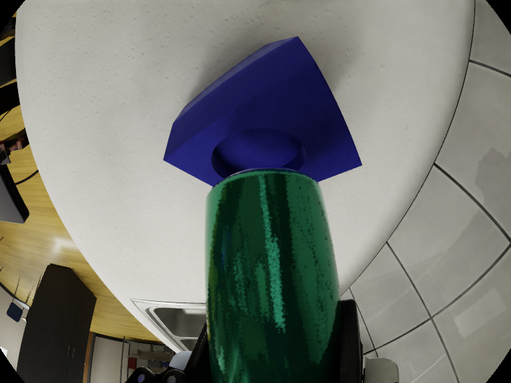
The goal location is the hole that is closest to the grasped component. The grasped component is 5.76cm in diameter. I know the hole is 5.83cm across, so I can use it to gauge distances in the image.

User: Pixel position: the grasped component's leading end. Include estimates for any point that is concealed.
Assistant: [263, 191]
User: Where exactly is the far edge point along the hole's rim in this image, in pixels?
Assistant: [260, 185]
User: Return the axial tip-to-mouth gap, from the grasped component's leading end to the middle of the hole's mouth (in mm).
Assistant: 26.4 mm
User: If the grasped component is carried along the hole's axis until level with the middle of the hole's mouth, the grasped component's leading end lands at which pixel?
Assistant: [259, 151]
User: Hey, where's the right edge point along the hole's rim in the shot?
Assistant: [305, 158]
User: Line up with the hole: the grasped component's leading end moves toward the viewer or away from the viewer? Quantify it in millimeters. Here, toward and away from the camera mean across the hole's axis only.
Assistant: Away, 10.6 mm
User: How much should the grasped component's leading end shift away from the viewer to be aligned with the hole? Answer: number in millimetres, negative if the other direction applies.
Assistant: 10.6
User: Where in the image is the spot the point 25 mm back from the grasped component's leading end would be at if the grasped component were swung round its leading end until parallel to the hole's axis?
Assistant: [267, 239]
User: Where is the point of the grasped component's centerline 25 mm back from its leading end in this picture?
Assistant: [267, 239]
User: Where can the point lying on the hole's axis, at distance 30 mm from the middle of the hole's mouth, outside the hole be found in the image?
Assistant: [262, 206]
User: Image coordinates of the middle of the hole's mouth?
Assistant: [258, 162]
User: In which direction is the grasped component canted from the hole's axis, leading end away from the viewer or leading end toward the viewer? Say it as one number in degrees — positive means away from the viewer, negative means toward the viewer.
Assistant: -2
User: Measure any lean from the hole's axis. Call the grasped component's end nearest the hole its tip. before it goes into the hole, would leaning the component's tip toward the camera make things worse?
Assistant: yes
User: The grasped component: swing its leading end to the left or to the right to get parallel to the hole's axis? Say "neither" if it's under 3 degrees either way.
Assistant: neither
